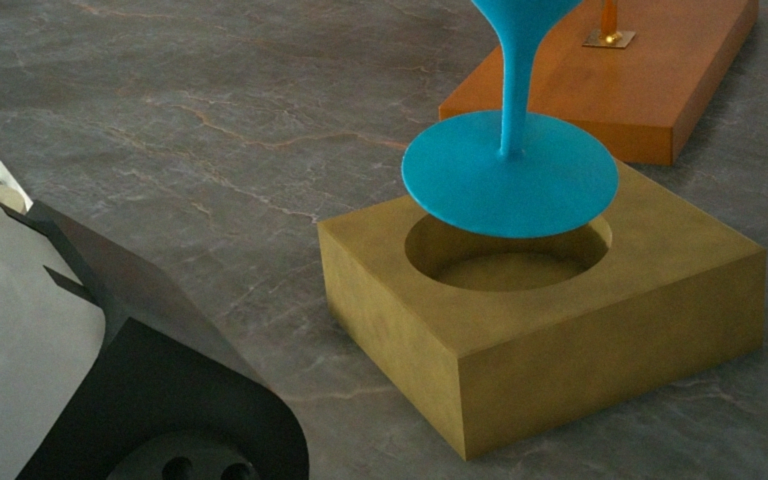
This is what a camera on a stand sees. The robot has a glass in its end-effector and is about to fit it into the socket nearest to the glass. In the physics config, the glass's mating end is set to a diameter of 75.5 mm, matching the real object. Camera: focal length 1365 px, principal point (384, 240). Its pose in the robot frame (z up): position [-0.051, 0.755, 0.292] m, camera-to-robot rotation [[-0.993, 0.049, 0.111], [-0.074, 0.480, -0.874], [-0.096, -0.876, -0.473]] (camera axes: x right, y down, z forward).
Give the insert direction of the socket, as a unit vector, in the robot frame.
[0.00, 0.00, -1.00]
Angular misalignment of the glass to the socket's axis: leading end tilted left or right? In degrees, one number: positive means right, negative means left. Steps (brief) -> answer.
Leading end at (509, 172)
50 mm back along its center line: (519, 47)
If it were straight, that would be at (501, 36)
The difference has a component of 16.9 px right
At about 3.05 px/mm, that's 16.9 / 3.05 = 5.5 mm
Its tail end leans asin(5.5 / 50) = 6° that way, so its leading end points left
Answer: -6
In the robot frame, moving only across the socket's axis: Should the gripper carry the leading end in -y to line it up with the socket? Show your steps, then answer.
Move right ≈ -2.3 mm, along [-1.00, -0.02, 0.00]
Move away from the camera ≈ 24.5 mm, along [0.02, -1.00, 0.00]
y: -2.3 × -0.02 + 24.5 × -1.0 = -24.5 mm
Answer: yes
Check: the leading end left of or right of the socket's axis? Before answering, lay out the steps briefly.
Leading end at (509, 172), socket at (507, 238)
Gap along the axis ≈ 39.7 mm
Pushed straight in, it lands at (515, 270)
Its miss has a component of 6.3 px right
Scale that way ≈ 2.7 px/mm
Offset = 6.3 / 2.7 = 2.3 mm
Answer: right
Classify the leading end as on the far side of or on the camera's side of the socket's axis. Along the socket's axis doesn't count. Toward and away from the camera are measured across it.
camera's side
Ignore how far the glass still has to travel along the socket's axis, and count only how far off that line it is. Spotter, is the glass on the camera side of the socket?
Yes
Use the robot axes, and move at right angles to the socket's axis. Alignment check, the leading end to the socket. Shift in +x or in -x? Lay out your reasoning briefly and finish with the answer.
Move right ≈ -2.3 mm, along [-1.00, -0.02, 0.00]
Move away from the camera ≈ 24.5 mm, along [0.02, -1.00, 0.00]
x: -2.3 × -1.0 + 24.5 × 0.02 = 2.8 mm
Answer: +x
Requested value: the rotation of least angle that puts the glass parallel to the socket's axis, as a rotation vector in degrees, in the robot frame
[10, 7, 0]
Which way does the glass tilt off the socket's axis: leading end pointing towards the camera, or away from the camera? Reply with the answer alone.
away
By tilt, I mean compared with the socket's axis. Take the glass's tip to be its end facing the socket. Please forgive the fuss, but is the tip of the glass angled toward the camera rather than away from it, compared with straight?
No
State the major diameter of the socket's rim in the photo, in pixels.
207
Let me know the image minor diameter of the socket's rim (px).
99
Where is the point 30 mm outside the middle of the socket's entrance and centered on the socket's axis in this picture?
(502, 167)
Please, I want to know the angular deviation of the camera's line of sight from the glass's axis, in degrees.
55
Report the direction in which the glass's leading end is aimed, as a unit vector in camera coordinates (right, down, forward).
[-0.01, 0.78, 0.62]
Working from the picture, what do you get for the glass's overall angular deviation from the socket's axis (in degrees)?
12
